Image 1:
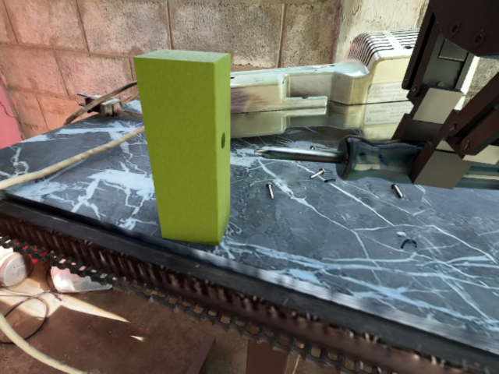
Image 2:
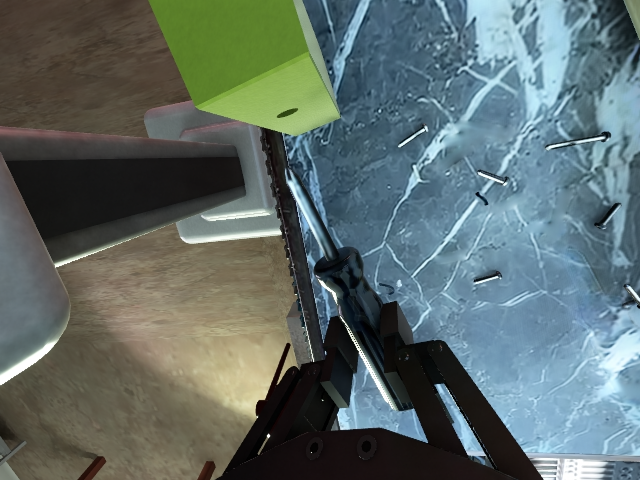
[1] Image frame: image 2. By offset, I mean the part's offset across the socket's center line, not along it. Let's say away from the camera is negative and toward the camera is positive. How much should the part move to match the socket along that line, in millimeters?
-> +2 mm
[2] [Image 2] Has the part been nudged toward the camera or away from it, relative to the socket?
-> Away from it
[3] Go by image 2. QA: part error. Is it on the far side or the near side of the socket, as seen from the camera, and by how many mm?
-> Far side, 2 mm
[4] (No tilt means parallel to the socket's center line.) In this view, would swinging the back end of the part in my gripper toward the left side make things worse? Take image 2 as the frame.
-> No
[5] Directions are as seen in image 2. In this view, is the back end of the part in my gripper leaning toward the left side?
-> No
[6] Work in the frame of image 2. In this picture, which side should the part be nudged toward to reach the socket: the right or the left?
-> It should be nudged toward the right.
